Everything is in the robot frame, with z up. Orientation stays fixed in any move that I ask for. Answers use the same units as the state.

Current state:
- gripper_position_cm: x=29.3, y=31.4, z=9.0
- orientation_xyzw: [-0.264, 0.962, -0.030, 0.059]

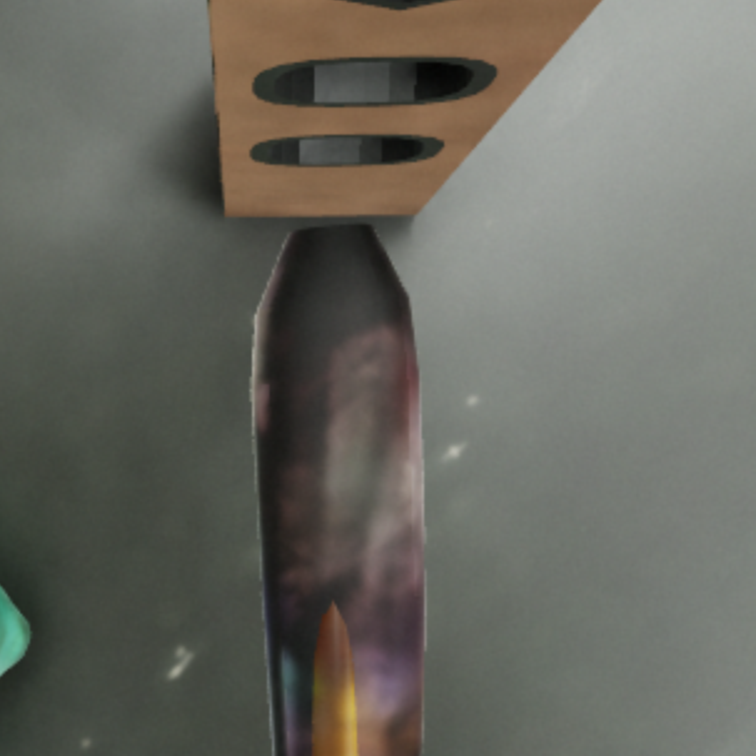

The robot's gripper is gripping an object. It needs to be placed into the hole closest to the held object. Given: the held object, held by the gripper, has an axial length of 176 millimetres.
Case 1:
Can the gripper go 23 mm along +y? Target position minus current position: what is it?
x=0.0, y=2.3, z=0.0
